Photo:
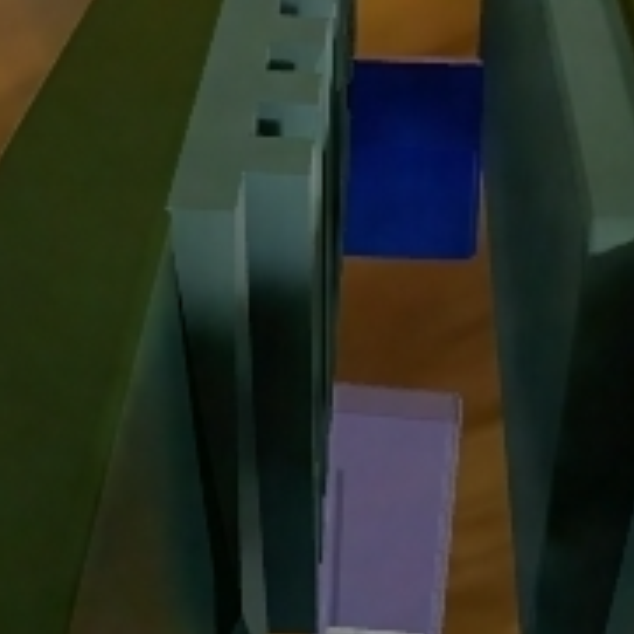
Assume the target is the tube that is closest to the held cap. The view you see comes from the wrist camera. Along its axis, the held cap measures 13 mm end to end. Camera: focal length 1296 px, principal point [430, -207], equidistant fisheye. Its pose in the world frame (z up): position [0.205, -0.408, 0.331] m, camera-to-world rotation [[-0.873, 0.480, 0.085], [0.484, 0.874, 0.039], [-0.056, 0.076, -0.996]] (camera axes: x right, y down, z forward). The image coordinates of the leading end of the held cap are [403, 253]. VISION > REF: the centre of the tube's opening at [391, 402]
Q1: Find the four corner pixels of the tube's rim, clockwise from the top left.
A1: [332, 384], [455, 395], [453, 420], [326, 408]

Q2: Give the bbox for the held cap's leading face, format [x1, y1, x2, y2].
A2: [330, 244, 478, 261]

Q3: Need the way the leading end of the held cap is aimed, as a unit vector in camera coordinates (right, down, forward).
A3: [-0.04, 0.99, -0.12]

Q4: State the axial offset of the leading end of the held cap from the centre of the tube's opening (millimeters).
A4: 17

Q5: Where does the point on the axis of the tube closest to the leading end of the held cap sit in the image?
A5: [404, 196]

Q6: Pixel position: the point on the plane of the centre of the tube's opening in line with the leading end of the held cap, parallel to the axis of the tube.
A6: [389, 472]

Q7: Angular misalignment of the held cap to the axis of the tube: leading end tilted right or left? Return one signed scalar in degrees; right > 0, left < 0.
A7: +1.3

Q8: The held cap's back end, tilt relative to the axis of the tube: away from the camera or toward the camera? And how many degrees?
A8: 11.4° away

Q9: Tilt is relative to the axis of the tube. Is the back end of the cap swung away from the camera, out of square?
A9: Yes

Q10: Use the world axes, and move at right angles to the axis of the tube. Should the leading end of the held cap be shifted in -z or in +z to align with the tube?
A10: -z

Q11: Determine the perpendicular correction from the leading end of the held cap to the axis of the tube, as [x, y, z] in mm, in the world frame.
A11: [0.5, -0.3, -9.7]

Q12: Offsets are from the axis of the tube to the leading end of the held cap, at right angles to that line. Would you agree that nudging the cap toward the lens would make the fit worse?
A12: Yes

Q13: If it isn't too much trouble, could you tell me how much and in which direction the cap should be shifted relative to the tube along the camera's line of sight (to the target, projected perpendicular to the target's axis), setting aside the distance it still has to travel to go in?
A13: 10 mm away from the camera

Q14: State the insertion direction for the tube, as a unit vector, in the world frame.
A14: [0.54, 0.84, 0.00]

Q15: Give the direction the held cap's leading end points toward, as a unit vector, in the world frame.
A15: [0.50, 0.84, 0.20]

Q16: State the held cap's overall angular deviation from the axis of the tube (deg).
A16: 11.4
